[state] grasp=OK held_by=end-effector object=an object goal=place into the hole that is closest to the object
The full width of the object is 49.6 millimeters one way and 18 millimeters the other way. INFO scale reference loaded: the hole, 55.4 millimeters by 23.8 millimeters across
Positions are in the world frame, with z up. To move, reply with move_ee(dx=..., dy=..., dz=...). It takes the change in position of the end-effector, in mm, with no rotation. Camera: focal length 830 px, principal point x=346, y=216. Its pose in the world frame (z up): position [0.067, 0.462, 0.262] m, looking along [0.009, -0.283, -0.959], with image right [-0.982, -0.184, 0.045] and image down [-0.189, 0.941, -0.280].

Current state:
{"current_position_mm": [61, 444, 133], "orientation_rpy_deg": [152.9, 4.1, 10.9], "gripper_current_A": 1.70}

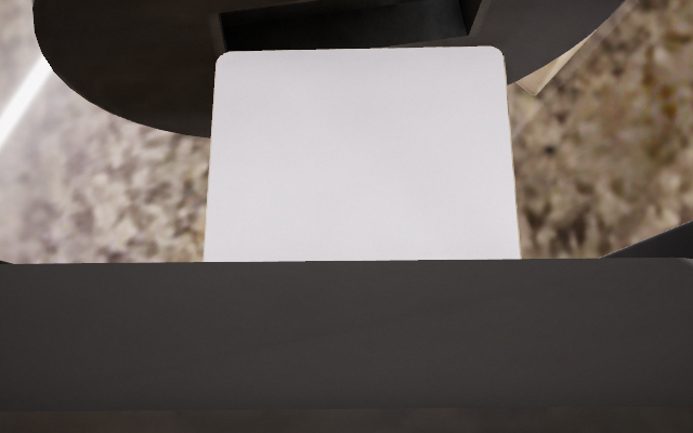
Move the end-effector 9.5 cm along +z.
move_ee(dx=0, dy=0, dz=95)
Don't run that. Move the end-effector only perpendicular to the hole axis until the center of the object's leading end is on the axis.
move_ee(dx=-3, dy=-1, dz=-21)
